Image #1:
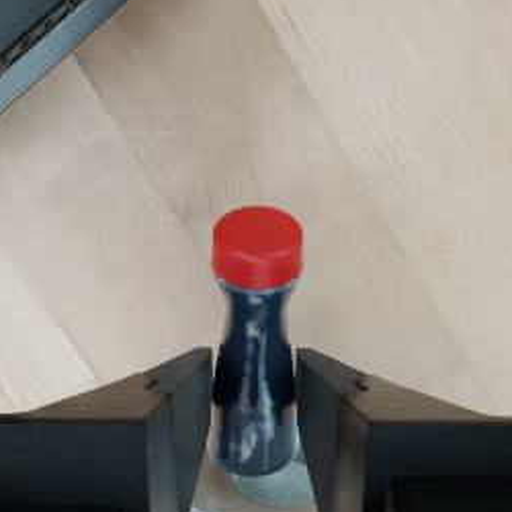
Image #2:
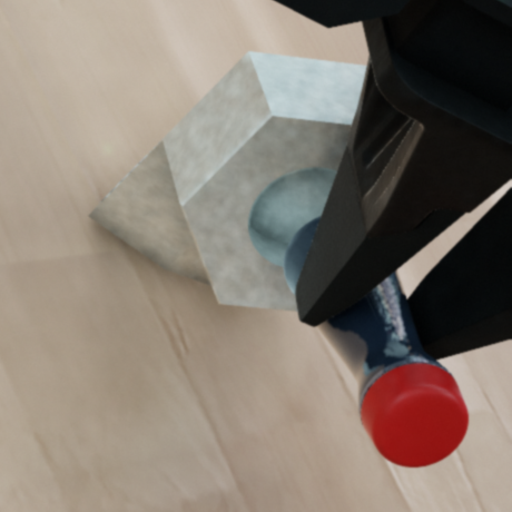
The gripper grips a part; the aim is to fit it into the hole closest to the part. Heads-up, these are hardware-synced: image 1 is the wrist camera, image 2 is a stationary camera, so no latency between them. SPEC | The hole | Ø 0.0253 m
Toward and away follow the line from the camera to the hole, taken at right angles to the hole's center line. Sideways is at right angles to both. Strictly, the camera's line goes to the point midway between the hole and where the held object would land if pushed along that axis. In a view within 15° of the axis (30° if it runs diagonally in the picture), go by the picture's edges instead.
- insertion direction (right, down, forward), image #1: [-0.01, 0.78, 0.62]

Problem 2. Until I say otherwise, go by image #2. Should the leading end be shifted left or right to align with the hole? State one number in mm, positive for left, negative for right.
2.4

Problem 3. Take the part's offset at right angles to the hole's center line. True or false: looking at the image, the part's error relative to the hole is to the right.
True
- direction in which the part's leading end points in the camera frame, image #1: [-0.02, 0.72, 0.69]

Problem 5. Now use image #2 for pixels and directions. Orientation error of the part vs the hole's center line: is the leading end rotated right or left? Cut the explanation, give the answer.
left
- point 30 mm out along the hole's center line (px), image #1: [285, 373]
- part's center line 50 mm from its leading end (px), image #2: [402, 390]
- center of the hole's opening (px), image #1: [282, 467]

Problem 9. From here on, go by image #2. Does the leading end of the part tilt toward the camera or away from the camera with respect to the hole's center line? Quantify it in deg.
away, 4 degrees

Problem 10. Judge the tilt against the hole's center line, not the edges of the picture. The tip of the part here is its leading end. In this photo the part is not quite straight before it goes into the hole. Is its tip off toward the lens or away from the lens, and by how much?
Away from the lens, 4°
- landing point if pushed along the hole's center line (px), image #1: [252, 459]

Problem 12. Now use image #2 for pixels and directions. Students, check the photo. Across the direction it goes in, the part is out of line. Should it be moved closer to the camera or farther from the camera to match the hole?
Closer

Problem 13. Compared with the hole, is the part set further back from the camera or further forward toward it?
Further back
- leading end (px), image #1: [252, 442]
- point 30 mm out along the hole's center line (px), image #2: [338, 302]

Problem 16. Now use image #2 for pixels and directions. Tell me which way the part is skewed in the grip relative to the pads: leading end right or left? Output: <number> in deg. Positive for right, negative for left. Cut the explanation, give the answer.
1
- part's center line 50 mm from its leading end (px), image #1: [256, 280]
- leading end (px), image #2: [334, 257]
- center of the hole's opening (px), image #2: [308, 219]
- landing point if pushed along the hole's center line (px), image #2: [329, 242]

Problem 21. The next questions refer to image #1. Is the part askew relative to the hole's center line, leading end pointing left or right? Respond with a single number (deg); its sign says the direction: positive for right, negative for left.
-1
